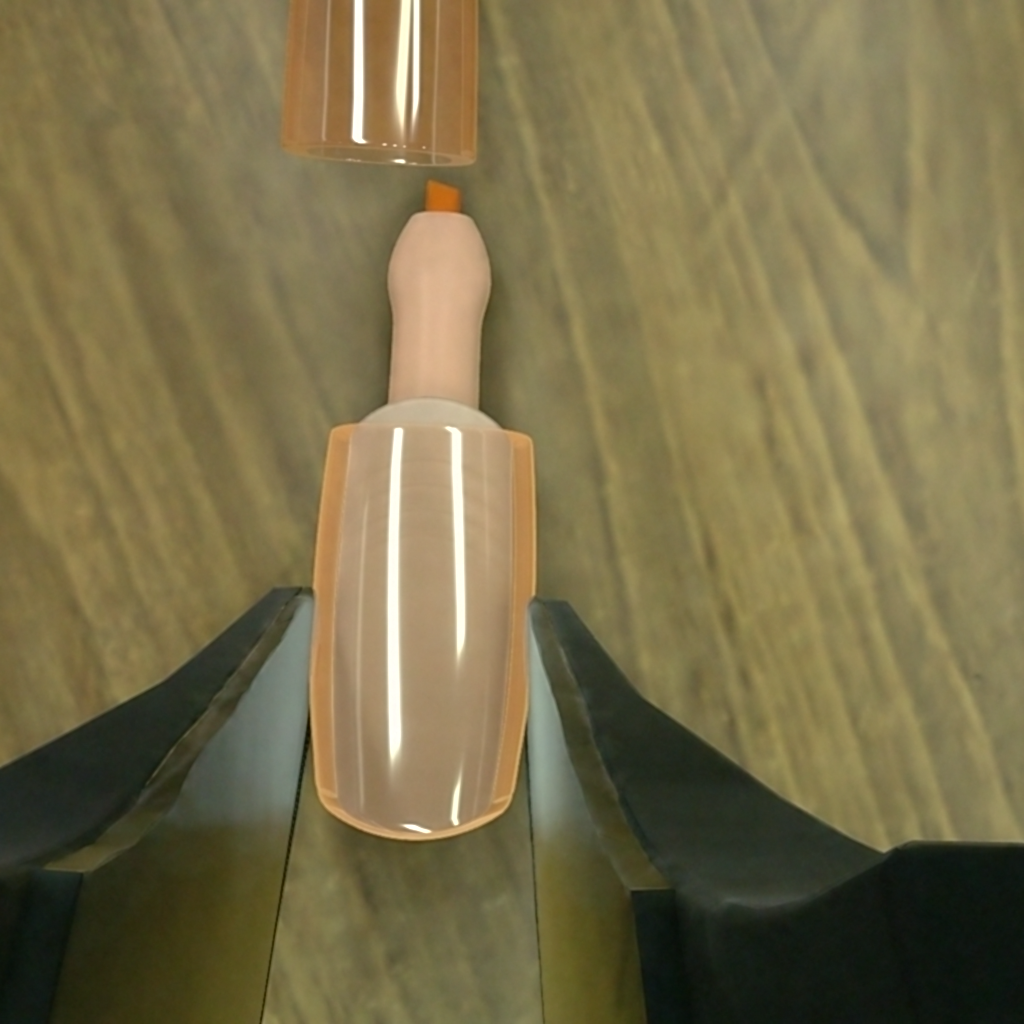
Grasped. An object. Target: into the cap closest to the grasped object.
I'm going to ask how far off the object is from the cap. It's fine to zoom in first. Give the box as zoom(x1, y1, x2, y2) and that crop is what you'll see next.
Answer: zoom(230, 70, 730, 570)
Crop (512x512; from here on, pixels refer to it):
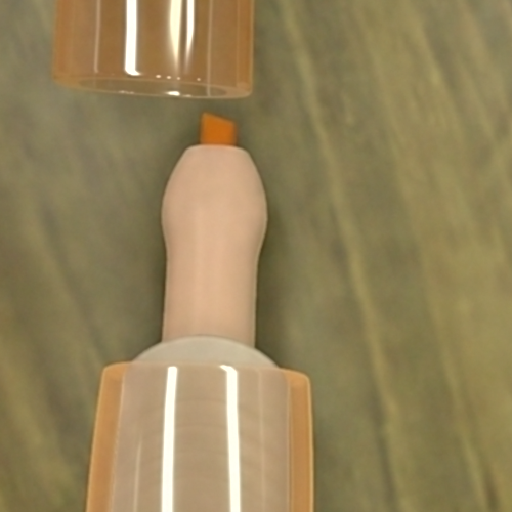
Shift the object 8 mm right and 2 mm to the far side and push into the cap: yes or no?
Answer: No. That move goes the wrong way. Tilt the object's tail end 16 degrees to the far side, pivoting on its leading end. Shift the object 8 mm left and 2 mm to the far side. Then guide it straight in.
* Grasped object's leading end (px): (218, 114)
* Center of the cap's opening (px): (152, 87)
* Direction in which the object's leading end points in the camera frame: [0.03, -0.99, 0.14]
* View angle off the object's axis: 66 degrees
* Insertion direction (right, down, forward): [0.05, -0.99, -0.14]
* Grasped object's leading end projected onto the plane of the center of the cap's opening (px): (219, 90)
